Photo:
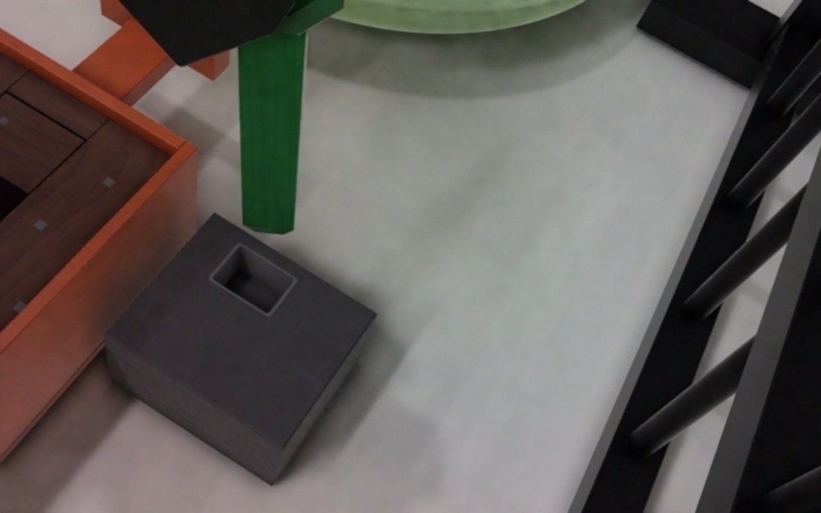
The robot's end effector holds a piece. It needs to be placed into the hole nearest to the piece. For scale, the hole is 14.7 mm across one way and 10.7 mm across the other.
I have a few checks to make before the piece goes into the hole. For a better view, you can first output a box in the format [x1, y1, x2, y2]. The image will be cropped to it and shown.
[130, 80, 410, 360]
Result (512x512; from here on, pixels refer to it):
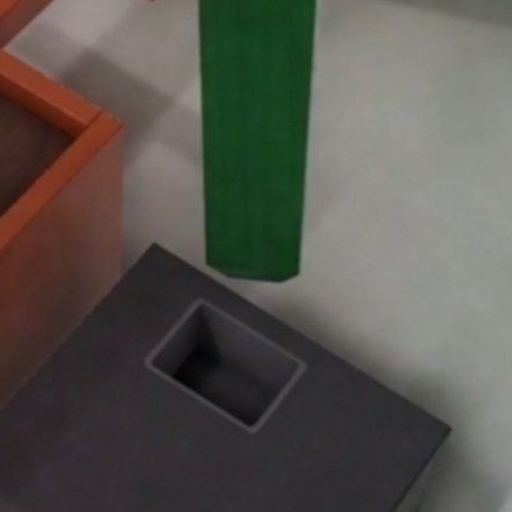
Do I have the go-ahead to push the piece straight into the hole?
Not yet. Tilt the piece's top 4° right, pivoting on its lower end. Turn it 28° clockwise, as seen from its top. Move the piece 1.8 mm left. Then slide it straight in.
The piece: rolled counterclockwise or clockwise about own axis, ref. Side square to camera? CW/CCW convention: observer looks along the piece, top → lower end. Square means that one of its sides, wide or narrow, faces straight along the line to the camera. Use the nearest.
Clockwise
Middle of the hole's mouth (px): (226, 364)
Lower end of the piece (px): (255, 273)
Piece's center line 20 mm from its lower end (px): (258, 161)
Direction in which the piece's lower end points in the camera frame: [-0.14, 0.53, 0.84]
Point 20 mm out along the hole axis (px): (238, 277)
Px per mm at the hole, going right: 8.4
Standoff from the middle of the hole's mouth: 22.8 mm
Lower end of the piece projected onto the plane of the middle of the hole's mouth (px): (240, 373)
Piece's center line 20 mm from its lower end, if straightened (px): (272, 166)
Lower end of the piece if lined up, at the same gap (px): (240, 263)
